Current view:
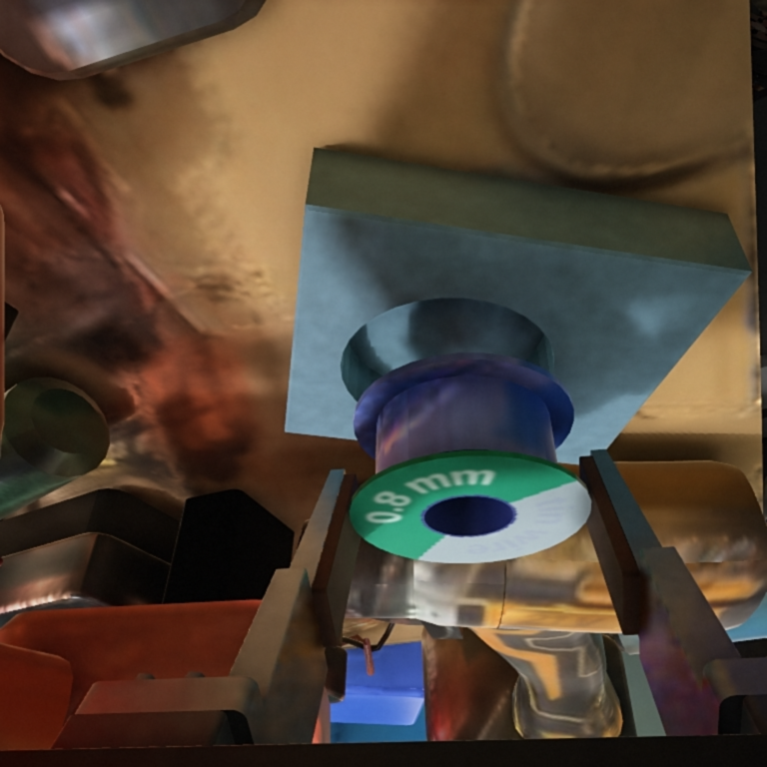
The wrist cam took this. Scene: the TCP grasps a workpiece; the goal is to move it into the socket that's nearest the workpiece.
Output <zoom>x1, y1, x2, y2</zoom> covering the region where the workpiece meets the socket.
<zoom>290, 240, 730, 680</zoom>
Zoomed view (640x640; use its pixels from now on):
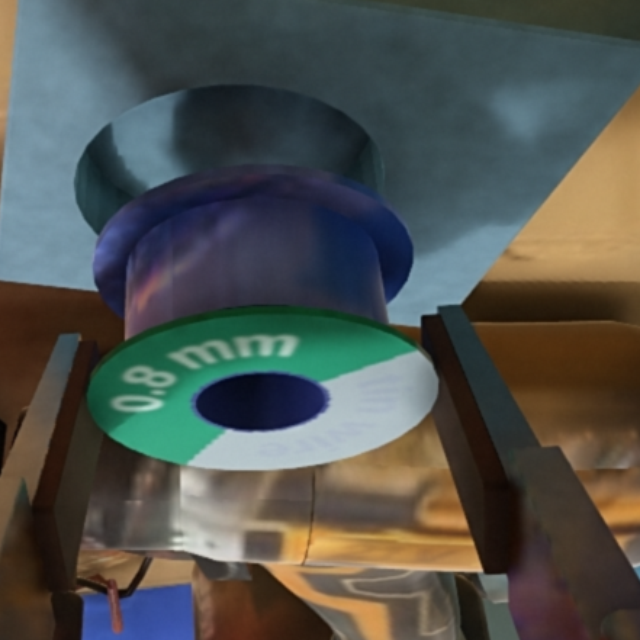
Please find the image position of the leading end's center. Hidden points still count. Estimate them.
(250, 264)
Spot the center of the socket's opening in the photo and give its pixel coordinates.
(227, 192)
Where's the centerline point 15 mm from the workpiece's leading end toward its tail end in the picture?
(255, 337)
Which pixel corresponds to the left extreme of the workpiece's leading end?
(94, 272)
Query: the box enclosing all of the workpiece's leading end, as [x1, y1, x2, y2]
[94, 164, 411, 341]
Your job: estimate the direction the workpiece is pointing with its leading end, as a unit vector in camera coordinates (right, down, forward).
[0.01, -0.80, 0.60]
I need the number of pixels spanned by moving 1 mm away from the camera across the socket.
3.2
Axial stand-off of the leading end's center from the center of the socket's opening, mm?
17.2 mm
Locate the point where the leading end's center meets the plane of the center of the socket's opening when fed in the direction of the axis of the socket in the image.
(246, 188)
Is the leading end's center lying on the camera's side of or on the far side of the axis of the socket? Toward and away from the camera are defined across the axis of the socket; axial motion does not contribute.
Camera's side
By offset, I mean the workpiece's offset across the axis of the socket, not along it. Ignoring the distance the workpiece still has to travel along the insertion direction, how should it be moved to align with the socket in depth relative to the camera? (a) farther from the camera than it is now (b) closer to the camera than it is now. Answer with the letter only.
a
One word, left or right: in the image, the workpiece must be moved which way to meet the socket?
left
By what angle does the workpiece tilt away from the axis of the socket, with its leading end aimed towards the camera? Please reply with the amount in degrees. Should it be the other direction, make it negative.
0
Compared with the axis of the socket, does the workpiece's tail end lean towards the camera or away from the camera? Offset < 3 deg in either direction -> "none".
none
